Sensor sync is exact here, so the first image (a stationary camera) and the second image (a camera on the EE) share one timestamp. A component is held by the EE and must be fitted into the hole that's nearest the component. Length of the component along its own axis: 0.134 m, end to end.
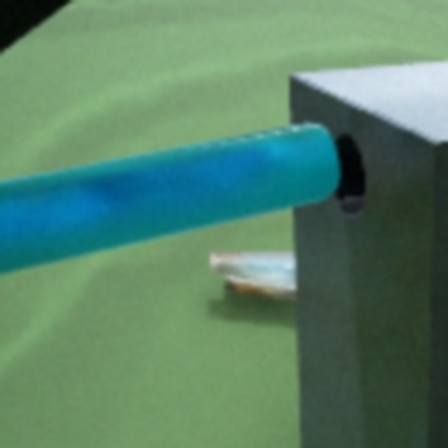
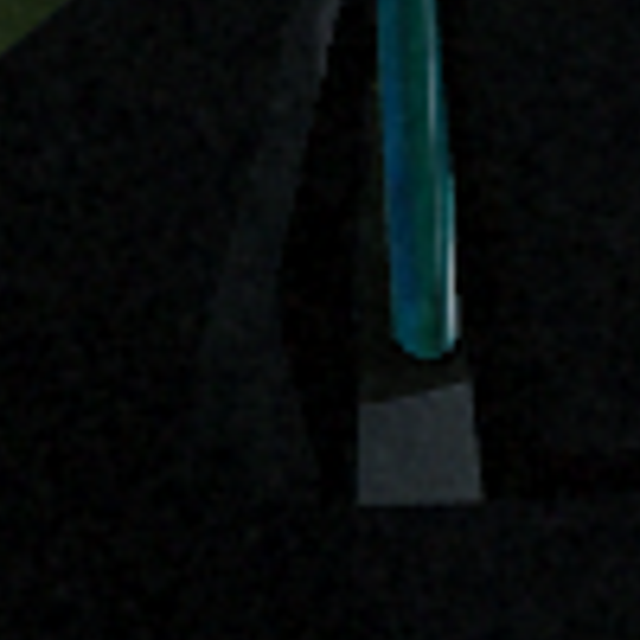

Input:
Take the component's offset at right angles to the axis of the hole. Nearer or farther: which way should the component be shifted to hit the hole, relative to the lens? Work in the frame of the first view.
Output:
Farther
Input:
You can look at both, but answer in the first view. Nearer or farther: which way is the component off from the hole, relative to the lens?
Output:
Nearer
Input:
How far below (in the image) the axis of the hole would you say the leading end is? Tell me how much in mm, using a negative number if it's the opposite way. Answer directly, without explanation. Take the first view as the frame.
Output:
-2.0
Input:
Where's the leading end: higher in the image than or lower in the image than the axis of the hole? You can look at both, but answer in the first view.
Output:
Higher
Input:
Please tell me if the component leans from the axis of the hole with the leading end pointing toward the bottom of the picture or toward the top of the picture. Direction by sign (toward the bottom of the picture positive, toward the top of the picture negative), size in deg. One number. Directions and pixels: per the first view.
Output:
-4
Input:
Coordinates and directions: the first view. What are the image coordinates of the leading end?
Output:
(327, 159)
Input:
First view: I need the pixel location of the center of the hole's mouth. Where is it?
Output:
(348, 176)
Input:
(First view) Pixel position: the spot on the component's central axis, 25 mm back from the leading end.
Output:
(65, 215)
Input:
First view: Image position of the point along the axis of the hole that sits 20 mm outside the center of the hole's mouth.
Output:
(152, 204)
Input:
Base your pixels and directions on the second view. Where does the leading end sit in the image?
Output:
(425, 338)
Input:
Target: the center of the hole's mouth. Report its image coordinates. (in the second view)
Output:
(428, 339)
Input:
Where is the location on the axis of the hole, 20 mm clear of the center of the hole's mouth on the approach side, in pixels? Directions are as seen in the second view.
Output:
(420, 202)
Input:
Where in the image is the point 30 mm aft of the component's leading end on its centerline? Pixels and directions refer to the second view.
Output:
(414, 101)
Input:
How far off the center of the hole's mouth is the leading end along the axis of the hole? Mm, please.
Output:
2.7 mm
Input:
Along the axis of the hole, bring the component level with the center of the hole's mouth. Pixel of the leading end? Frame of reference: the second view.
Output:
(426, 356)
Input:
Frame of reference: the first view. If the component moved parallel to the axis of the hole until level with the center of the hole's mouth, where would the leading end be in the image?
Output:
(352, 156)
